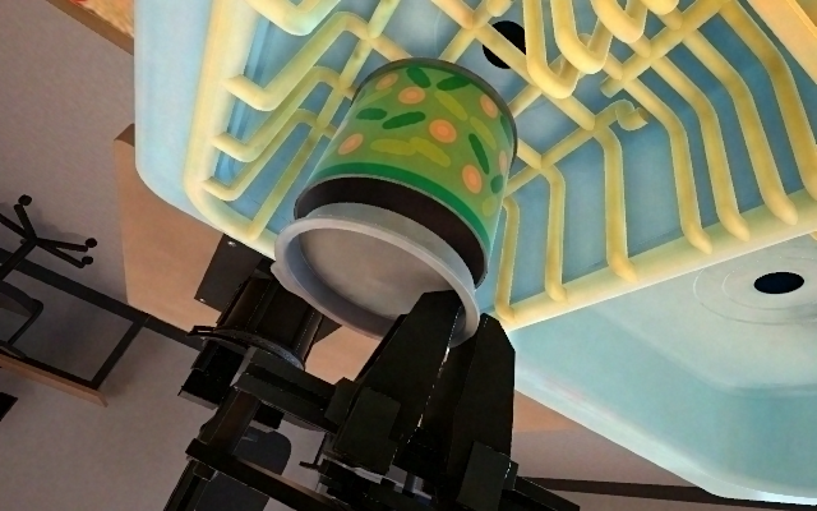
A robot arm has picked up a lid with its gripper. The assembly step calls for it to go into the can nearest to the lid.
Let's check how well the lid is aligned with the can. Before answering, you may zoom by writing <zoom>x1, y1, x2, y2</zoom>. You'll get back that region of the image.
<zoom>300, 40, 610, 350</zoom>
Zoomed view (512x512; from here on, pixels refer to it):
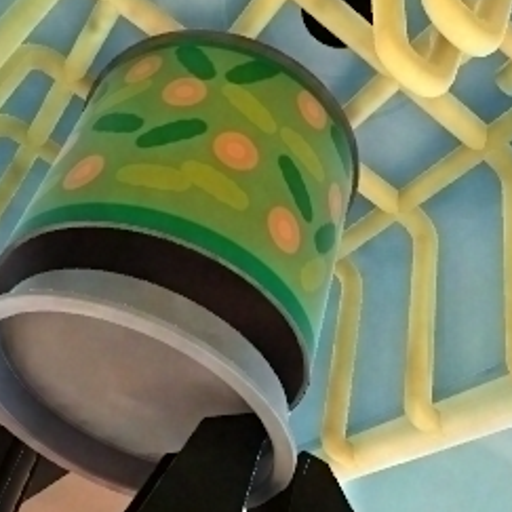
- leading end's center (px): [139, 378]
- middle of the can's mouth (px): [145, 344]
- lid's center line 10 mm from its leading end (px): [120, 420]
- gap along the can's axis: 5.3 mm
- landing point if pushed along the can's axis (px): [147, 356]
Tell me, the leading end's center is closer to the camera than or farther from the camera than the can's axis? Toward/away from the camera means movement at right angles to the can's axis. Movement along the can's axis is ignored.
farther
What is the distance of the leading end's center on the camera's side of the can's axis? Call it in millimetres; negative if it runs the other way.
-3.9
